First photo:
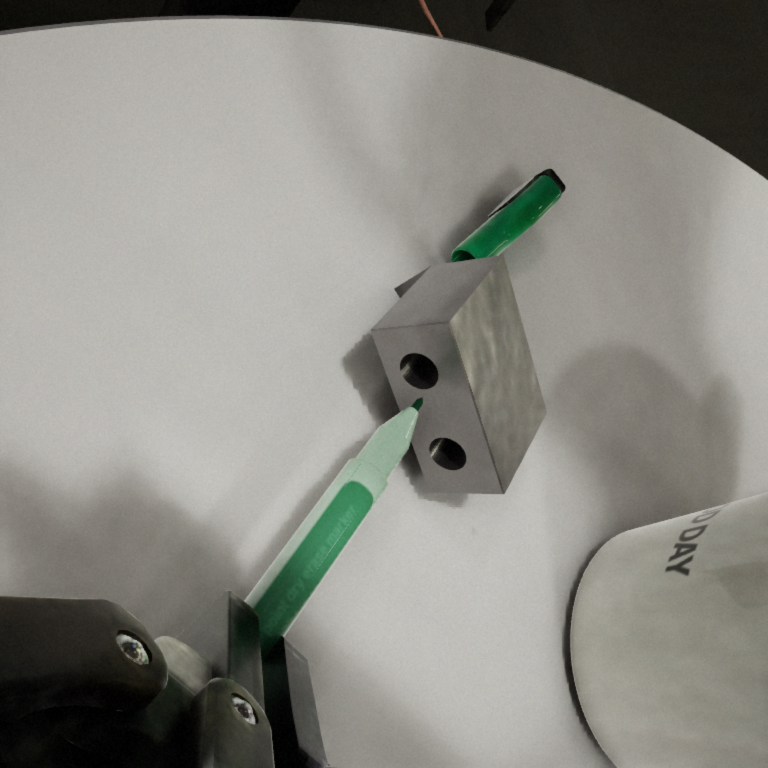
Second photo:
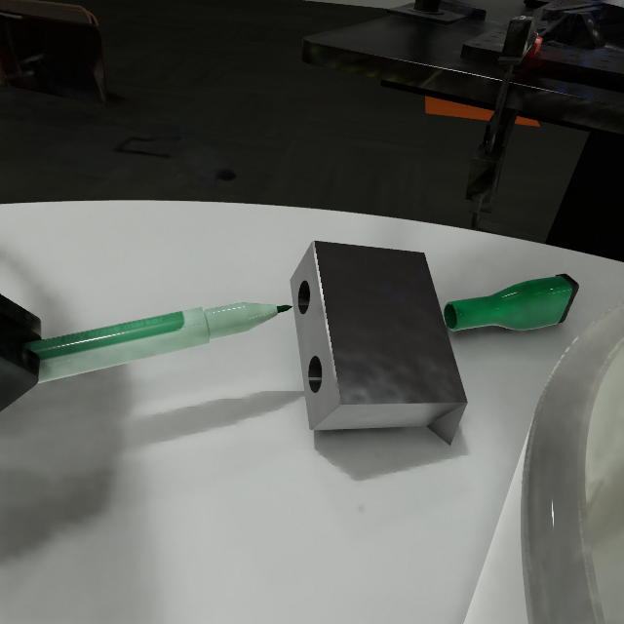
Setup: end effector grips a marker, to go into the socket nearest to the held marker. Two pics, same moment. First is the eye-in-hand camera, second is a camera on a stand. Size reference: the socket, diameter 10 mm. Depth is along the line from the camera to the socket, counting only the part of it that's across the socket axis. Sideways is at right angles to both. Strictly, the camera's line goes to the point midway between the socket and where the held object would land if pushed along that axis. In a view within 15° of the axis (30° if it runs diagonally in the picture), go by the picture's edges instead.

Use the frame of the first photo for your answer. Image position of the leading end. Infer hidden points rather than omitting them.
(423, 396)
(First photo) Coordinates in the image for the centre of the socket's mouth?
(419, 371)
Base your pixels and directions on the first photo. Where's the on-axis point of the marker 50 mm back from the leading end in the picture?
(302, 565)
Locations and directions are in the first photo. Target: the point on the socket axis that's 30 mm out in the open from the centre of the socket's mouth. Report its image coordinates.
(361, 444)
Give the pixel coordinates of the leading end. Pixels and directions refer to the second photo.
(293, 306)
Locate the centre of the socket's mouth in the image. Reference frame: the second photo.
(303, 297)
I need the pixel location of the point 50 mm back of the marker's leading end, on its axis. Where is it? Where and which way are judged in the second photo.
(107, 346)
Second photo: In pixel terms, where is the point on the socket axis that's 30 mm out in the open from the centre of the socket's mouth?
(200, 290)
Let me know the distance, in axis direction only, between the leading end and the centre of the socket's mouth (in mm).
4.4 mm
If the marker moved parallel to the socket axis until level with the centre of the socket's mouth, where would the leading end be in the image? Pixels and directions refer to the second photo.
(307, 307)
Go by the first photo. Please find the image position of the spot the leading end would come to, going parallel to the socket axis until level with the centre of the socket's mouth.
(430, 386)
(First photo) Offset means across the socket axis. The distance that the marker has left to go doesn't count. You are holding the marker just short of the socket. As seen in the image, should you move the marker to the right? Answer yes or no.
No
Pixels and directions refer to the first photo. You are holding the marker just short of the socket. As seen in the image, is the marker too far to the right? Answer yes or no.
Yes
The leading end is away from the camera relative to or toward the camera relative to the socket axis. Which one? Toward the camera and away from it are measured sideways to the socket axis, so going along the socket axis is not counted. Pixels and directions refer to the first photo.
Away
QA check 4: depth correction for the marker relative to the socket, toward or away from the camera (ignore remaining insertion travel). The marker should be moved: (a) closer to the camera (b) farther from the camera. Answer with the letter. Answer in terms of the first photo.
a
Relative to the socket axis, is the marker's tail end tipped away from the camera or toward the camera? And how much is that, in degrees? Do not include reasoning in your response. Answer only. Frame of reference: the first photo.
Away, 15°
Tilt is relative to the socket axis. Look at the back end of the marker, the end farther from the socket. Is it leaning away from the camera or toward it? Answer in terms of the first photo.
Away
